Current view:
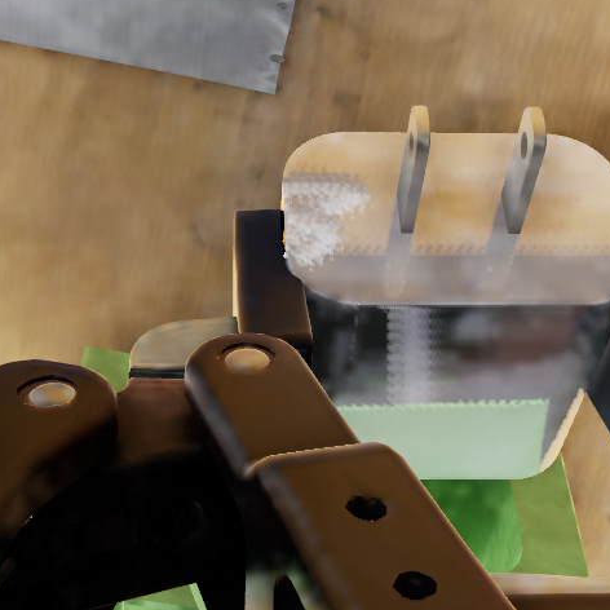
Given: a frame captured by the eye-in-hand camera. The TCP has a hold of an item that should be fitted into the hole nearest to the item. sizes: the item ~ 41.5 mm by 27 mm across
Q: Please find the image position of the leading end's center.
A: x=414, y=396
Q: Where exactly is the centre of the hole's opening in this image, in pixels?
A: x=384, y=494
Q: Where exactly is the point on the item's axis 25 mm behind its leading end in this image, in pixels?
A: x=438, y=295
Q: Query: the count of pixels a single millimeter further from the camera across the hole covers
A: 4.5
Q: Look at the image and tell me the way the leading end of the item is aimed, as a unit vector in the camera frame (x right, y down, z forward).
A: [-0.03, 0.63, 0.78]
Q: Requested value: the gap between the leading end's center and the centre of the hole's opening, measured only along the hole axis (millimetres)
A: 19.8
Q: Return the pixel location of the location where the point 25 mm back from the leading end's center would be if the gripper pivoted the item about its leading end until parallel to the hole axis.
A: x=459, y=258
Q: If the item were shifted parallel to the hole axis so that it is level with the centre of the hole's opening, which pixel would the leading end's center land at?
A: x=382, y=491
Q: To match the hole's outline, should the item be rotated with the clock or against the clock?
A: with
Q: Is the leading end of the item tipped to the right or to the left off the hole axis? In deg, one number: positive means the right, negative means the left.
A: +3
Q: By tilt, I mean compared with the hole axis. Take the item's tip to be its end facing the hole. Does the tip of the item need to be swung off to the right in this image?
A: No.
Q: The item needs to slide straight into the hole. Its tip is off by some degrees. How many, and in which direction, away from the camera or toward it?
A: 19 degrees, away from the camera.
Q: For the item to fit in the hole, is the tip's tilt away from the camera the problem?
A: Yes
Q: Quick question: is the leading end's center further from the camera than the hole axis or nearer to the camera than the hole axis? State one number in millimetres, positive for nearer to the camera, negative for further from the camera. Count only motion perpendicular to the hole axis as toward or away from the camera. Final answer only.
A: -0.4
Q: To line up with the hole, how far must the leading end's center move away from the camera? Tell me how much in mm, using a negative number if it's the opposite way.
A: -0.4
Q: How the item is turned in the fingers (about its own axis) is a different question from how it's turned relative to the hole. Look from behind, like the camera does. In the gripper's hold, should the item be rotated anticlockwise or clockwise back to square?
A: It should be rotated anticlockwise by 2 degrees.
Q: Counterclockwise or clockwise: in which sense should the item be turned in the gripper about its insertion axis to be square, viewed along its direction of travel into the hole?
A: Counterclockwise
